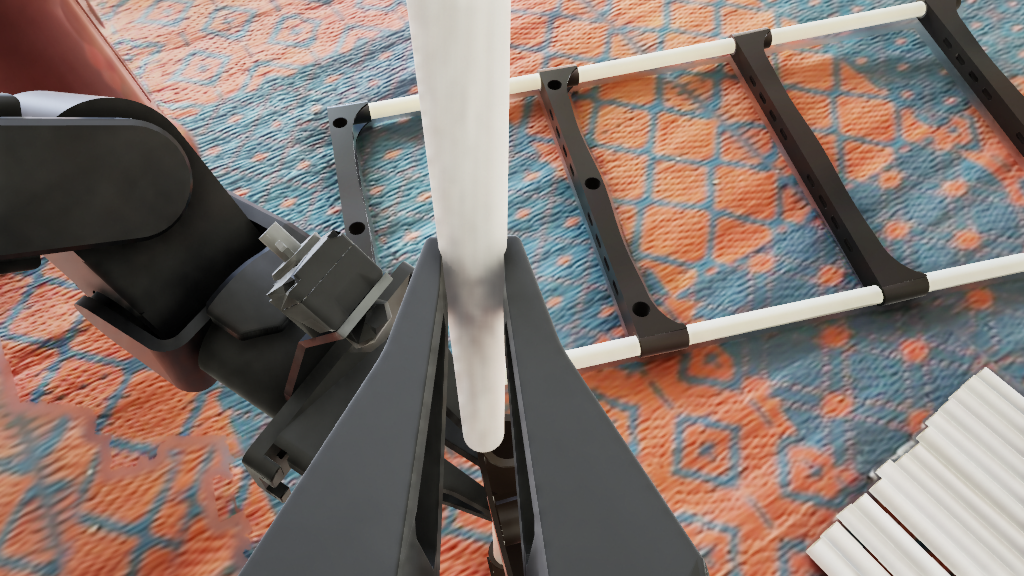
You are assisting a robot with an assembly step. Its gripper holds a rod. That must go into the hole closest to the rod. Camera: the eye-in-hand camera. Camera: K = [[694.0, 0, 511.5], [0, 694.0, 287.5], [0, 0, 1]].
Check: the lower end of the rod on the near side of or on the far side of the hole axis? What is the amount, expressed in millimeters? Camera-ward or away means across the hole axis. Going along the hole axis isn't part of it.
Near side, 2.0 mm

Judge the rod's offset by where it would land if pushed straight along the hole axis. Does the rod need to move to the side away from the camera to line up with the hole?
Yes

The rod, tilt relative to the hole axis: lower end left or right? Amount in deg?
Left, 0.3°

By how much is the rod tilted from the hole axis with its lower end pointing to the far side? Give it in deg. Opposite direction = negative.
0.8

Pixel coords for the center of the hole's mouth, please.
(507,439)

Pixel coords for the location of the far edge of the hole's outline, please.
(506,420)

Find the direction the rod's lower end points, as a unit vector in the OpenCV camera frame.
[-0.01, 0.52, 0.85]

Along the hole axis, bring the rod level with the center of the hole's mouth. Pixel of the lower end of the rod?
(484,446)

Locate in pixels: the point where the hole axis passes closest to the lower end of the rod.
(507,425)

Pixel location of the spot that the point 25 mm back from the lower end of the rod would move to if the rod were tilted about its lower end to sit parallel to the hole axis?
(481,401)
